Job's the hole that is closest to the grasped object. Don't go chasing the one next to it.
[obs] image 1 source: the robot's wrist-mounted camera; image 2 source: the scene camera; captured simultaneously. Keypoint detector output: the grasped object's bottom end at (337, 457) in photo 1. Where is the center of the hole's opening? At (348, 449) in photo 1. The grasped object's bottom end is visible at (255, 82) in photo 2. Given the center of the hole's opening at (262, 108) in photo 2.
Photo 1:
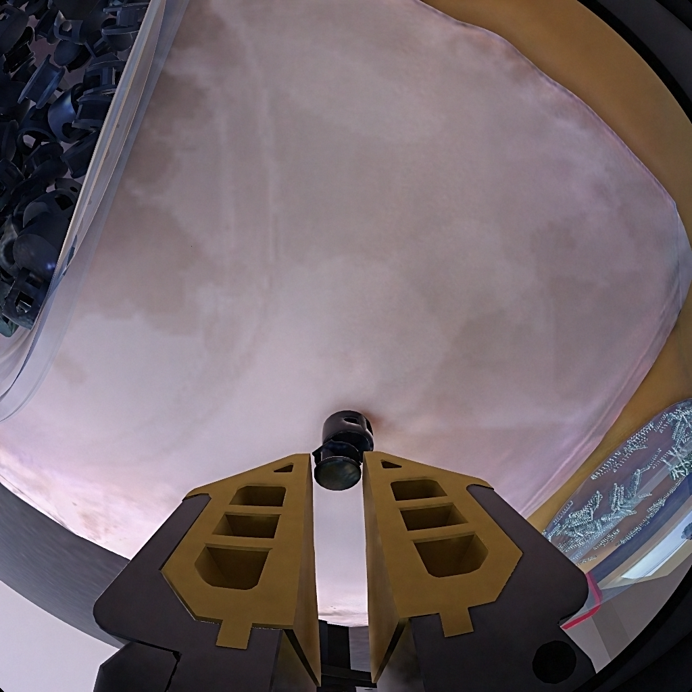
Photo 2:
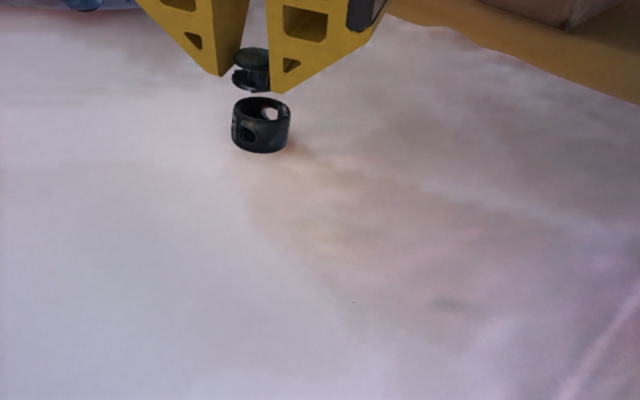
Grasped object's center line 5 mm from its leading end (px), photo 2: (256, 65)
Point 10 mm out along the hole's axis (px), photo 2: (265, 75)
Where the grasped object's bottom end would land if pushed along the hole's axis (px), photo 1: (336, 443)
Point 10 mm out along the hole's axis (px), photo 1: (349, 471)
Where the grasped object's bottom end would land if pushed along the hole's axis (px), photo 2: (253, 102)
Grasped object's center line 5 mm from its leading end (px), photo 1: (337, 469)
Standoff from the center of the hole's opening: 0.006 m
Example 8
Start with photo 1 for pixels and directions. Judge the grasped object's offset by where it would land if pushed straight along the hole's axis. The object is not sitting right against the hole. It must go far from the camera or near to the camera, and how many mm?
Far from the camera, by 2 mm.
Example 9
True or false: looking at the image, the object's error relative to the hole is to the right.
False
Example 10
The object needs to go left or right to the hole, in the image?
Right
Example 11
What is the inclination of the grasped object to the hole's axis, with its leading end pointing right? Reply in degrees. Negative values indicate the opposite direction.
0
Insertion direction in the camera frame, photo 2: [-0.13, 0.83, 0.55]
